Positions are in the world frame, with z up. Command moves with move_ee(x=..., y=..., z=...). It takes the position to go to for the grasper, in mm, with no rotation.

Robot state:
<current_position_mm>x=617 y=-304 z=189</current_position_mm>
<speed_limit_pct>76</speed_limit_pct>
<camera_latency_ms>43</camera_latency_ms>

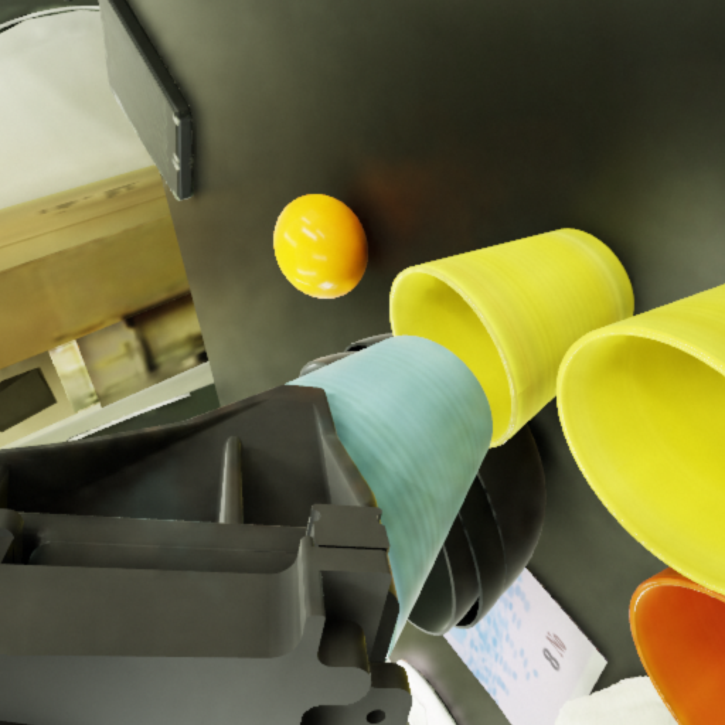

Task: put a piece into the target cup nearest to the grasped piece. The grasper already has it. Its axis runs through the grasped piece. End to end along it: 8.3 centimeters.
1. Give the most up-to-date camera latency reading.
43 ms
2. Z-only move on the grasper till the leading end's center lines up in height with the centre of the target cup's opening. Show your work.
Now at x=617 y=-304 z=189
Move by x=0 y=0 z=-22
x: 617 + 0 = 617
y: -304 + 0 = -304
z: 189 - 22 = 167
Final answer: move_ee(x=617, y=-304, z=167)
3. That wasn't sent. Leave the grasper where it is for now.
move_ee(x=617, y=-304, z=189)
